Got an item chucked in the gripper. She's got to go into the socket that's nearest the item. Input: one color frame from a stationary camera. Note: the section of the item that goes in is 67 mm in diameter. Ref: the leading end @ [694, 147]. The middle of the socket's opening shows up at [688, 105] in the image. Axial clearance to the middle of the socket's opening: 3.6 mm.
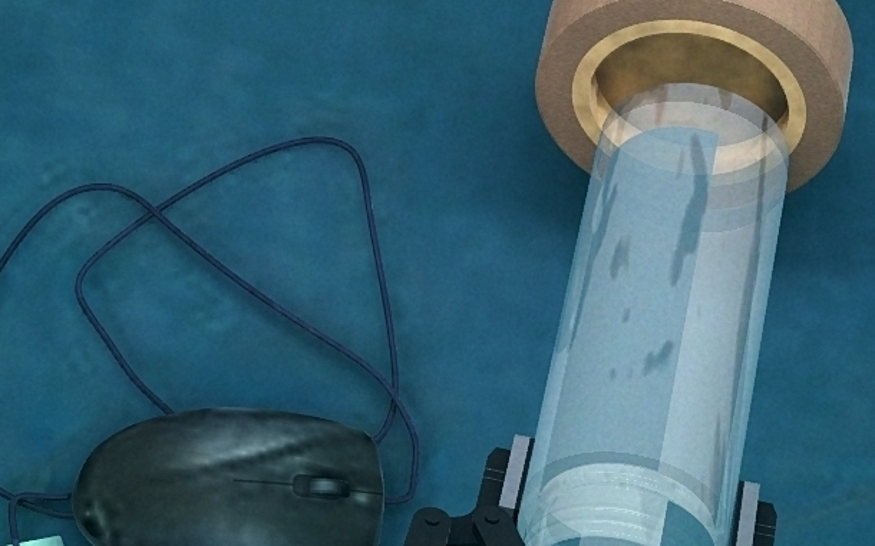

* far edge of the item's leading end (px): [683, 208]
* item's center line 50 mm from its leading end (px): [674, 254]
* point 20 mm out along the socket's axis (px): [680, 146]
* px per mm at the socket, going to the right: 2.9
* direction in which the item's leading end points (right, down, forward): [0.18, -0.74, 0.65]
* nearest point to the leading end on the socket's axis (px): [687, 112]
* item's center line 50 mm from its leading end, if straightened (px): [675, 252]
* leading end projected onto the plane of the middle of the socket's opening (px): [696, 140]

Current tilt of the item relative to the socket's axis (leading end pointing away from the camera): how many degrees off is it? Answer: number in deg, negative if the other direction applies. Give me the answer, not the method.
-1.2

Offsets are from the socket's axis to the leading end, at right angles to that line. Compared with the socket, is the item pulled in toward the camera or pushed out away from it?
Pushed out

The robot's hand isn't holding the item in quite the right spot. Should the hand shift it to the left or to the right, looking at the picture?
It should shift it to the left.

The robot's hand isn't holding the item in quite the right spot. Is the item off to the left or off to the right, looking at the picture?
It's off to the right.
